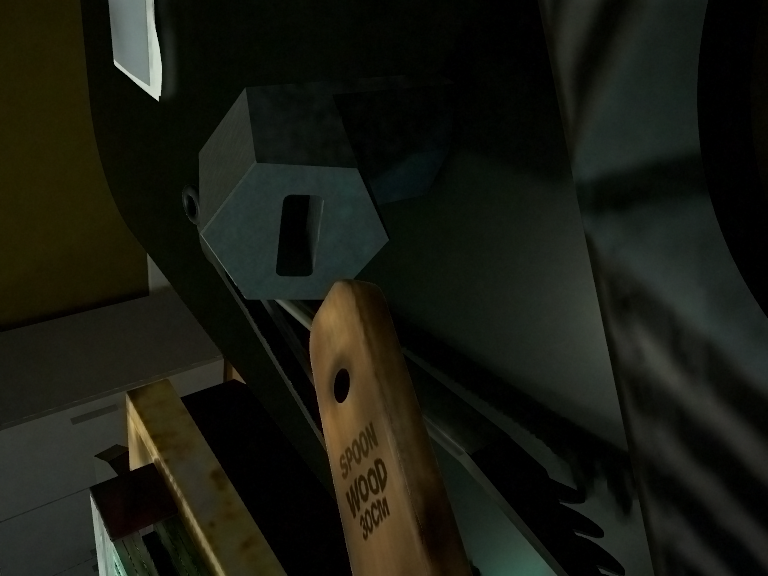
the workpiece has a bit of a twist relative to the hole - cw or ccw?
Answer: cw
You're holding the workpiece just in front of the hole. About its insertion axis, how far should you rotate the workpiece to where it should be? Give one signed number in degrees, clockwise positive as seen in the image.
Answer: -15°
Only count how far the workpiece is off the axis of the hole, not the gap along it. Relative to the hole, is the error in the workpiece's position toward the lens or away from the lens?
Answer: Toward the lens
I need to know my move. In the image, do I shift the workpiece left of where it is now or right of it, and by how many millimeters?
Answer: Left of it, 5.5 mm
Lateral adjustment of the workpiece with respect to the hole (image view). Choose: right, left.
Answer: Left
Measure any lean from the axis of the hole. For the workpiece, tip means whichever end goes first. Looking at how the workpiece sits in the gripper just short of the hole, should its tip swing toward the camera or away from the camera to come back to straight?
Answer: Its tip should swing 7° away from the camera.
